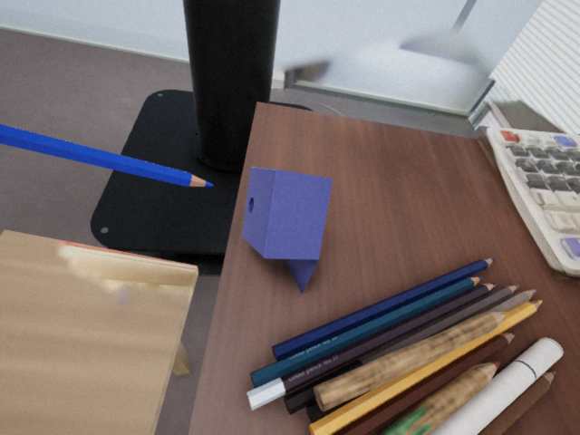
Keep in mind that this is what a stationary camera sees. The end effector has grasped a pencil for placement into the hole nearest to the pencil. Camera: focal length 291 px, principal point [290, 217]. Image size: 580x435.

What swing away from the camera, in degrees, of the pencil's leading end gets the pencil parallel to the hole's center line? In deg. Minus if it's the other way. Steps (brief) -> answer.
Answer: Leading end at [212, 185]
50 mm back along its center line: [90, 155]
If it were straight, that would be at [90, 170]
The difference has a component of 2.6 px toward the camera
At about 0.53 px/mm, that's 2.6 / 0.53 = 4.9 mm
Its tail end leans asin(4.9 / 50) = 6° that way, so its leading end points away from the camera
Answer: -6
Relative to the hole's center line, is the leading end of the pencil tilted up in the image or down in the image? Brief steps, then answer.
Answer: Leading end at [212, 185]
50 mm back along its center line: [90, 155]
If it were straight, that would be at [90, 170]
The difference has a component of 13.8 px up in the image
At about 2.47 px/mm, that's 13.8 / 2.47 = 5.6 mm
Its tail end leans asin(5.6 / 50) = 6° that way, so its leading end points down in the image
Answer: down
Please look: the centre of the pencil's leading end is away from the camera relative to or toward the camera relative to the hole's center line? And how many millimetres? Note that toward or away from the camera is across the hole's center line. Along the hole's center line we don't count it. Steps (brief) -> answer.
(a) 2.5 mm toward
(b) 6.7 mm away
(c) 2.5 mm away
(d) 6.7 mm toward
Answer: Leading end at [212, 185], hole at [251, 205]
Gap along the axis ≈ 18.3 mm
Pushed straight in, it lands at [248, 190]
Its miss has a component of 3.9 px away from the camera
Scale that way ≈ 0.58 px/mm
Offset = 3.9 / 0.58 = 6.7 mm
Answer: b
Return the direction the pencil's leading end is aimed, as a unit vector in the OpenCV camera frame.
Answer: [0.84, 0.18, 0.52]
